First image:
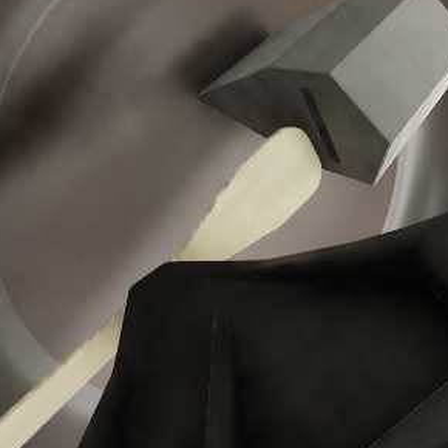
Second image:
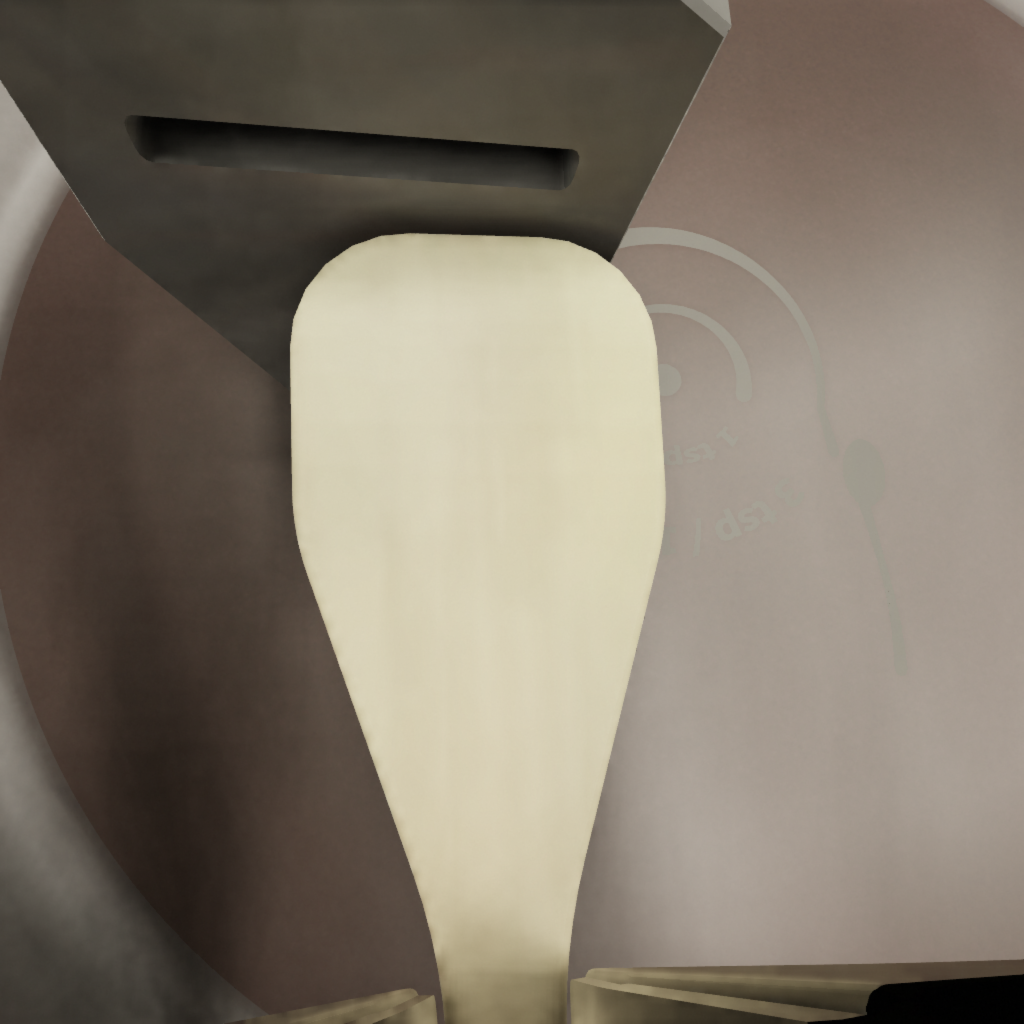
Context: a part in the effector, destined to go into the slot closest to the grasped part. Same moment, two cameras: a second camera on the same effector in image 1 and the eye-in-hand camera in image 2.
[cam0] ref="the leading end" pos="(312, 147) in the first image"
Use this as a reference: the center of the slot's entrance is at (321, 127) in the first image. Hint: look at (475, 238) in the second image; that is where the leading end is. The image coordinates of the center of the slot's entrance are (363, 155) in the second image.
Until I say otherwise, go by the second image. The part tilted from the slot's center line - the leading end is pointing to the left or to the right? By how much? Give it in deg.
left, 1°

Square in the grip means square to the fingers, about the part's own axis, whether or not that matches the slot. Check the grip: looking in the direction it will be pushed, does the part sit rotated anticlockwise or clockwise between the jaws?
It sits rotated clockwise between the jaws.

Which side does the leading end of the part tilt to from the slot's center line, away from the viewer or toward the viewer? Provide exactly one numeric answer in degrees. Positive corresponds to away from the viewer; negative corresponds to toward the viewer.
-8

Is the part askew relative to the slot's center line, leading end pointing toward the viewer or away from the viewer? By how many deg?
toward, 8°

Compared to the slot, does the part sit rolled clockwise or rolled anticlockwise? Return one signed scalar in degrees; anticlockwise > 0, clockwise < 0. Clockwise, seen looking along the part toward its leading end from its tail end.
1

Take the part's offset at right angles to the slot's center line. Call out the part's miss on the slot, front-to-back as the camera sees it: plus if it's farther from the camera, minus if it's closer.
+6.1 mm

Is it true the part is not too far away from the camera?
No

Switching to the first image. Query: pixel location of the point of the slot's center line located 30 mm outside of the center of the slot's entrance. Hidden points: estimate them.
(256, 197)

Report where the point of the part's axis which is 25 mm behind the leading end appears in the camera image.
(256, 200)

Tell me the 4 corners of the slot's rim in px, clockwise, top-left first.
(298, 86), (309, 88), (341, 164), (331, 161)

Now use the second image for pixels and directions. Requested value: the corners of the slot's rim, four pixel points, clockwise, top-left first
(118, 113), (583, 150), (569, 191), (141, 161)

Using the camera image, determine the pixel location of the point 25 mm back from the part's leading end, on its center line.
(487, 557)

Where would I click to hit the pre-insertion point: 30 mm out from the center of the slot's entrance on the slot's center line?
(359, 583)

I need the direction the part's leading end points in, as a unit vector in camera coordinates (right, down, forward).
[-0.04, -0.99, 0.10]

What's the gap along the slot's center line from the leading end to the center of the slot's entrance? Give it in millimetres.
2.2 mm

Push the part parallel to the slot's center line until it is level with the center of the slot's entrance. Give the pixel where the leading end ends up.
(474, 214)

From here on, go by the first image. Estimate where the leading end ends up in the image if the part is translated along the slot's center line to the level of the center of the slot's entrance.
(316, 143)

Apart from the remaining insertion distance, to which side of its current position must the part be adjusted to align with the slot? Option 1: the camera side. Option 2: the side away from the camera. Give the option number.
1

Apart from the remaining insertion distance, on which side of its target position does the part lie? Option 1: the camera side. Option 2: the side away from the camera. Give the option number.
2
